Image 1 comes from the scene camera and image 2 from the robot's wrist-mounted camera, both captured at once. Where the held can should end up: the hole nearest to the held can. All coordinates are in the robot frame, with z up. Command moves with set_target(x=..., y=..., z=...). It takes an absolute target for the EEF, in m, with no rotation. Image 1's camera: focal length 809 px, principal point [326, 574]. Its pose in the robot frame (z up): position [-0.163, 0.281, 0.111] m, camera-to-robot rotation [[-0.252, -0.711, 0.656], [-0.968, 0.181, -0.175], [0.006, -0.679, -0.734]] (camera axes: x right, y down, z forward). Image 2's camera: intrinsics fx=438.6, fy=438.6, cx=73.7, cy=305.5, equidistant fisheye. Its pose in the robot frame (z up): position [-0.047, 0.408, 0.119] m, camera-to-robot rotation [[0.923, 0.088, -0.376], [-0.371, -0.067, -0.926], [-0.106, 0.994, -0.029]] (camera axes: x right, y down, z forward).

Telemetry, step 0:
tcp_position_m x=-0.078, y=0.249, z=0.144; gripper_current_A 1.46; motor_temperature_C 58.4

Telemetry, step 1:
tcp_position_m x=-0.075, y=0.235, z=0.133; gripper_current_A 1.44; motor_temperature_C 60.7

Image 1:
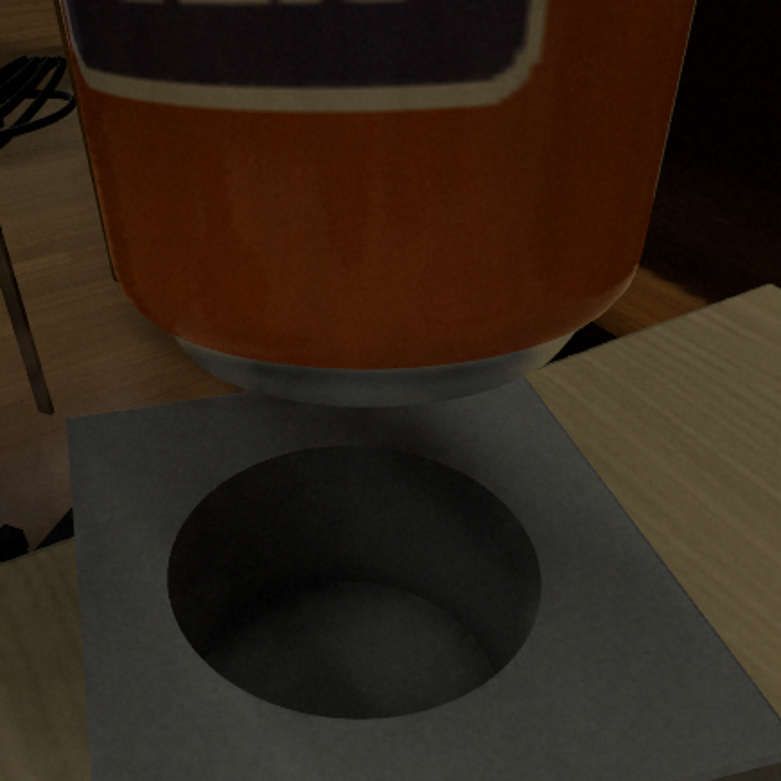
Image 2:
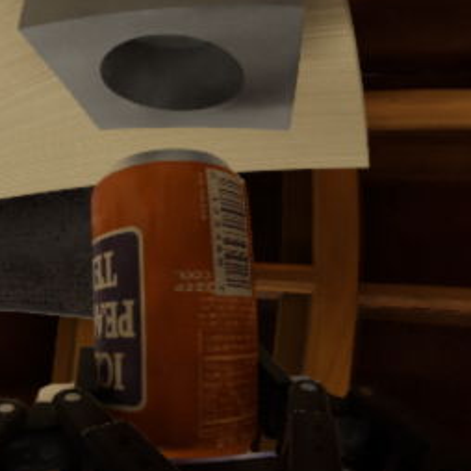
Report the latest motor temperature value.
60.7 C
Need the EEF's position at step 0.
x=-0.078, y=0.249, z=0.144
